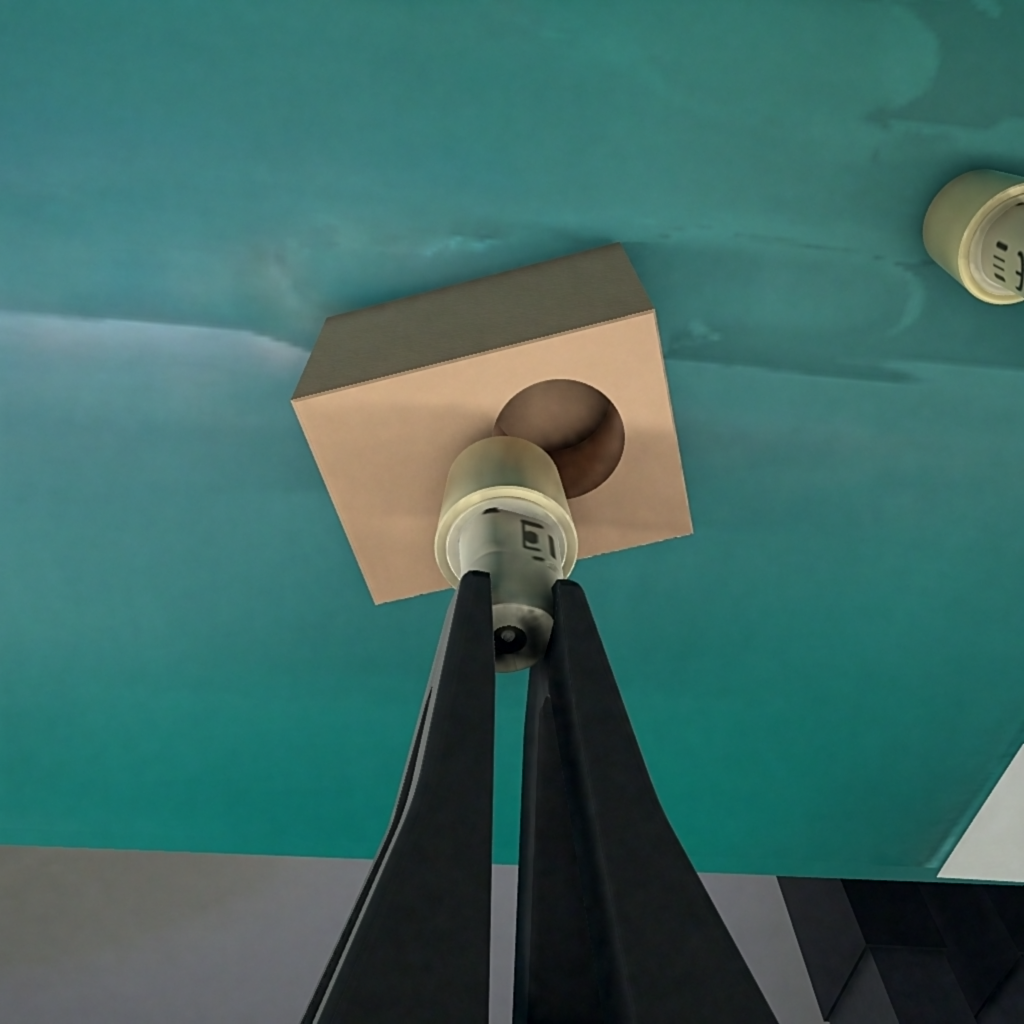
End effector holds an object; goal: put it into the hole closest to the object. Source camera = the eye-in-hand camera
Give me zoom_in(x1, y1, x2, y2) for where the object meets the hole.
zoom_in(260, 360, 730, 830)
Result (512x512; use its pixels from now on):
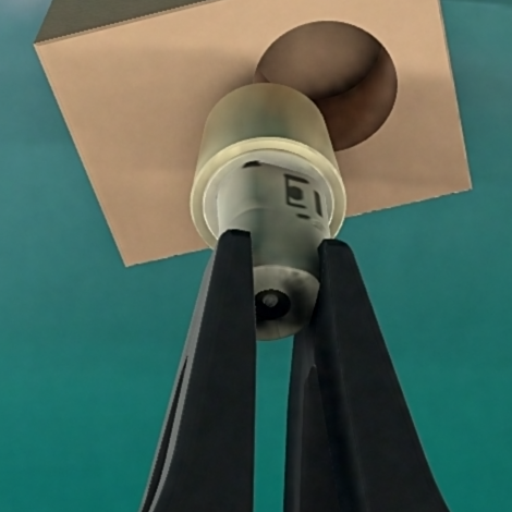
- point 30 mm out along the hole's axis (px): (341, 188)
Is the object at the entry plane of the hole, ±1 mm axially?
no
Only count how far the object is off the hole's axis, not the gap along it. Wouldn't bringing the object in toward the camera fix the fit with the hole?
Yes
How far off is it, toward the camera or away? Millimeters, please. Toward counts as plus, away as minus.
-4.1 mm
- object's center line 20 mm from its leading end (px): (268, 209)
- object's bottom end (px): (265, 138)
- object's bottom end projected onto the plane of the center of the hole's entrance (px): (264, 118)
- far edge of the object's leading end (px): (272, 190)
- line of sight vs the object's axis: 30°
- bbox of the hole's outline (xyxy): [252, 20, 397, 152]
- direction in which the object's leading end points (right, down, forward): [-0.03, -0.53, 0.85]
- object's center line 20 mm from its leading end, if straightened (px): (268, 207)
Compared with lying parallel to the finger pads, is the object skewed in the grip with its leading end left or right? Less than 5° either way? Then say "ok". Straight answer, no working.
ok
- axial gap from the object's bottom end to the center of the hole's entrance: 6.6 mm
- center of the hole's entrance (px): (325, 89)
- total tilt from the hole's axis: 1°
